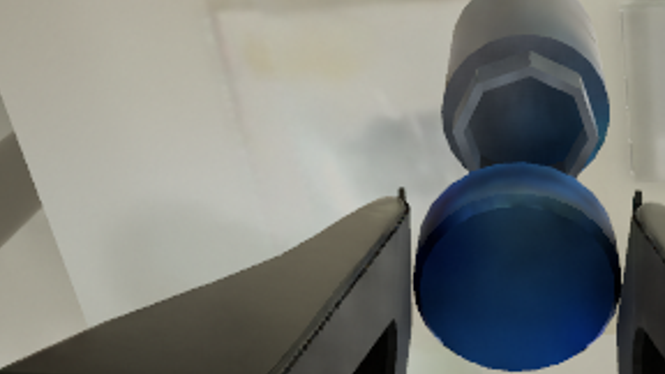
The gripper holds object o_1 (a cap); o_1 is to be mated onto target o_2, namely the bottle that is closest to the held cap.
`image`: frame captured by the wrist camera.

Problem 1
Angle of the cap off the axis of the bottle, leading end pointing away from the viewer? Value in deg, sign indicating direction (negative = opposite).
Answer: -1
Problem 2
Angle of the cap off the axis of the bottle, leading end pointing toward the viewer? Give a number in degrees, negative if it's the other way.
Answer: 1
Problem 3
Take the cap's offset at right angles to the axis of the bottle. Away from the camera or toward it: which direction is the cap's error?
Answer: Away from the camera.
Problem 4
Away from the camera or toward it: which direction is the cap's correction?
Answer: Toward the camera.
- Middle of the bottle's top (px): (526, 136)
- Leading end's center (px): (516, 252)
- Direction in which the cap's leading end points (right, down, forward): [0.00, -0.51, 0.86]
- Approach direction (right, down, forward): [0.01, -0.49, 0.87]
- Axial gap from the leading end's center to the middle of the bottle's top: 21 mm
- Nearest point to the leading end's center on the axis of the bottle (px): (527, 199)
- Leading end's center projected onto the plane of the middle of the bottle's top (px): (516, 185)
